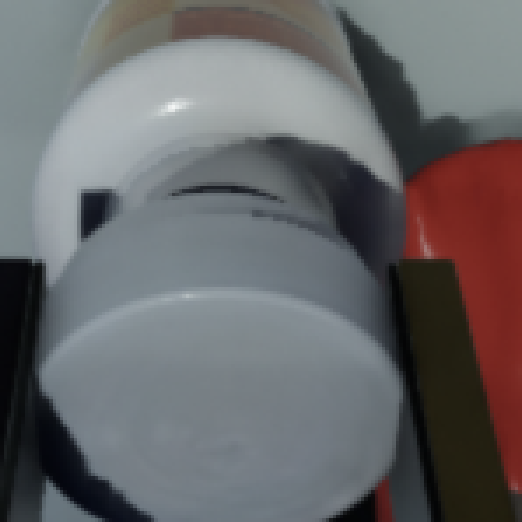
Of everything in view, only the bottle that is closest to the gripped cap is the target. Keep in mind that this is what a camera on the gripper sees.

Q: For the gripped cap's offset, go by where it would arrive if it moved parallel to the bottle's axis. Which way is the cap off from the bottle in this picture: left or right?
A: left
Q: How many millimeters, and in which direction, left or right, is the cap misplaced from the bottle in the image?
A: 0.8 mm, left
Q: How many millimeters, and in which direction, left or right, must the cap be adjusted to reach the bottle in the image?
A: 0.8 mm, right
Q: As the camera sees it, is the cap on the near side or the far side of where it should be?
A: the near side
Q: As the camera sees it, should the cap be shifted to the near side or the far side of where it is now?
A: the far side
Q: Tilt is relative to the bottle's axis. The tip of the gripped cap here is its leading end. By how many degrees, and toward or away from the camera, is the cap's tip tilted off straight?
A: 18.8 degrees, toward the camera.
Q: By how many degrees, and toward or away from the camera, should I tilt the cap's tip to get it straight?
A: 18.8 degrees, away from the camera.
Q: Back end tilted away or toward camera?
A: away
